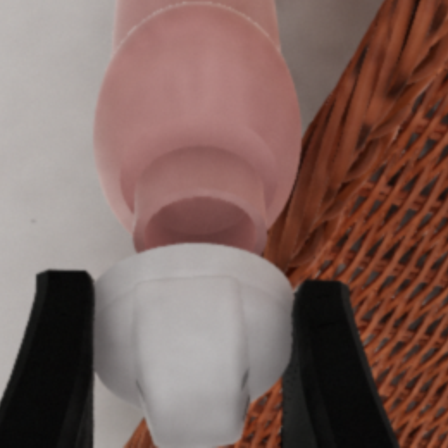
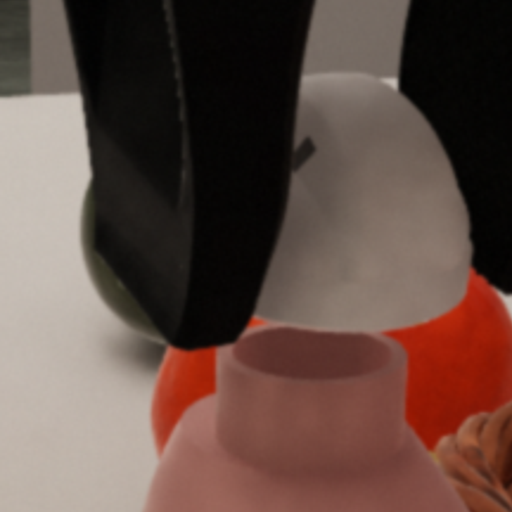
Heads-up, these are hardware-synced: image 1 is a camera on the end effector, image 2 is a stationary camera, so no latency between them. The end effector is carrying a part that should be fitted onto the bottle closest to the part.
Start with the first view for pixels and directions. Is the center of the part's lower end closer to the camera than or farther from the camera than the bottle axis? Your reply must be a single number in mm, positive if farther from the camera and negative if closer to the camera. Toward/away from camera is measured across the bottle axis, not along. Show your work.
The first view: leading end at [190, 303], bottle at [200, 238]
The second view: leading end at [319, 276], bottle at [311, 351]
Let g be the gap along the axis, d the offset away from the first view's camera, and s the offset to the right in the first view
s ≈ -1.5 mm
In the first view it looks 8.8 mm out along the axis: 0.71 g + 0.7 d = 8.8
In the second view it looks 7.3 mm out along the axis: 0.94 g - 0.28 d + 0.18 s = 7.3
Solving: g = 9.1 mm, d = 3.4 mm
So: +3.4
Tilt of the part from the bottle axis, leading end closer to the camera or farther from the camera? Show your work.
If it were straight, the part would be seen about 49° from end-on
It's seen about 55° from end-on
Its back end leans 55 - 49 = 6° farther from the camera, so its leading end points closer to the camera
So: closer
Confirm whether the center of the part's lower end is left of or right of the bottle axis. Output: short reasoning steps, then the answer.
Leading end at [190, 303], bottle at [200, 238]
Gap along the axis ≈ 9.0 mm
Pushed straight on, it lands at [190, 255]
Its miss has a component of 10.4 px left
Scale that way ≈ 7.05 px/mm
Offset = 10.4 / 7.05 = 1.5 mm
So: left
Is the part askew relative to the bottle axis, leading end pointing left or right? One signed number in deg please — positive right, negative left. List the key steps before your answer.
Leading end at [190, 303]
10 mm back along its center line: [193, 367]
If it were straight, that would be at [191, 362]
The difference has a component of 1.9 px right
At about 7.75 px/mm, that's 1.9 / 7.75 = 0.2 mm
Its back end leans asin(0.2 / 10) = 1° that way, so its leading end points left
So: -1
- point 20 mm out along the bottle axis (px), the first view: [202, 351]
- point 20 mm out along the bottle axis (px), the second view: [317, 155]
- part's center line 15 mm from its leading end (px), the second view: [337, 128]
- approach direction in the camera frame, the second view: [-0.01, 0.94, 0.35]
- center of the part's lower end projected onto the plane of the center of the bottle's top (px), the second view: [317, 364]
